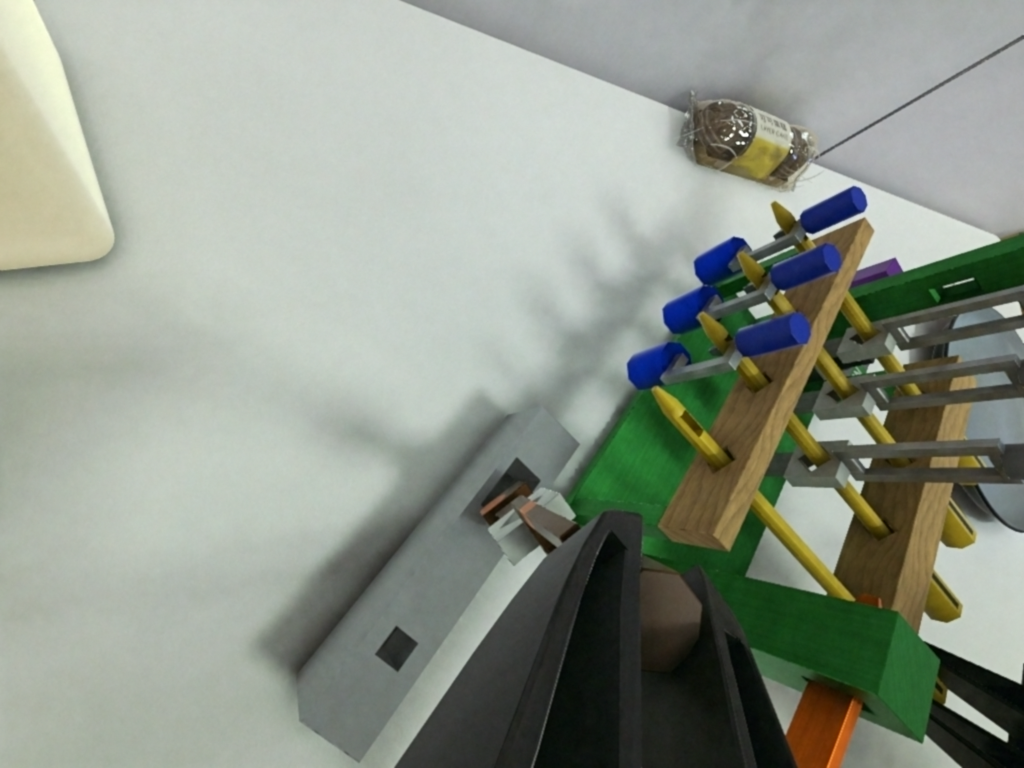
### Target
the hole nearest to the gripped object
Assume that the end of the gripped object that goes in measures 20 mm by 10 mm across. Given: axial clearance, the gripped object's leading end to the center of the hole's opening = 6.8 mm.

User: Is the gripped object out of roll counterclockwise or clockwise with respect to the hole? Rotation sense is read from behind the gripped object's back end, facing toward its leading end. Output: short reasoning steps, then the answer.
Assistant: Across its leading end, its midline runs from (486, 521) to (526, 490)
Matched to the hole, that would run from (490, 525) to (522, 486)
So it's rolled about 13° clockwise
Final answer: Clockwise

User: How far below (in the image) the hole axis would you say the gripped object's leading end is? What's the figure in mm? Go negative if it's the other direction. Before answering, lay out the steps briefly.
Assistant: Leading end at (506, 505), hole at (511, 492)
Gap along the axis ≈ 6.8 mm
Pushed straight in, it lands at (499, 504)
Its miss has a component of 13.7 px down in the image
Scale that way ≈ 2.46 px/mm
Offset = 13.7 / 2.46 = 5.6 mm
Final answer: 5.6

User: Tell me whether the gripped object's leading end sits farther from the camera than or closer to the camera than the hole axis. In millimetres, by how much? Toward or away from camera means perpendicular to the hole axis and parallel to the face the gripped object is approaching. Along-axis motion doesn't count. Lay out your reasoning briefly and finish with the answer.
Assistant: Leading end at (506, 505), hole at (511, 492)
Gap along the axis ≈ 6.8 mm
Pushed straight in, it lands at (499, 504)
Its miss has a component of 10.9 px closer to the camera
Scale that way ≈ 2.16 px/mm
Offset = 10.9 / 2.16 = 5.0 mm
Final answer: Closer, 5.0 mm

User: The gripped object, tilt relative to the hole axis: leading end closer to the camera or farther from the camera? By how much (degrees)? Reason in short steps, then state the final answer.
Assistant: If it were straight, the gripped object would be seen about 26° from end-on
It's seen about 10° from end-on
Its back end leans 26 - 10 = 16° closer to the camera, so its leading end points farther from the camera
Final answer: Farther, 16°

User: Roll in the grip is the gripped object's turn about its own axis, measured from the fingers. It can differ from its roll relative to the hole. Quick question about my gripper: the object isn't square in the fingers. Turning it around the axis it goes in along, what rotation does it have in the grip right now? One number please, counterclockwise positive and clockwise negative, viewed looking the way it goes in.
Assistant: -13°

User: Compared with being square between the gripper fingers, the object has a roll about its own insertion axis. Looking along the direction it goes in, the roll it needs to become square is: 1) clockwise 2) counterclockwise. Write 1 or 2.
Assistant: 2

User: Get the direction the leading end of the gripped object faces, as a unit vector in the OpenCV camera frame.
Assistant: [-0.15, 0.15, 0.98]

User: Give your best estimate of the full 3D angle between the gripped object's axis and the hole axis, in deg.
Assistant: 17°
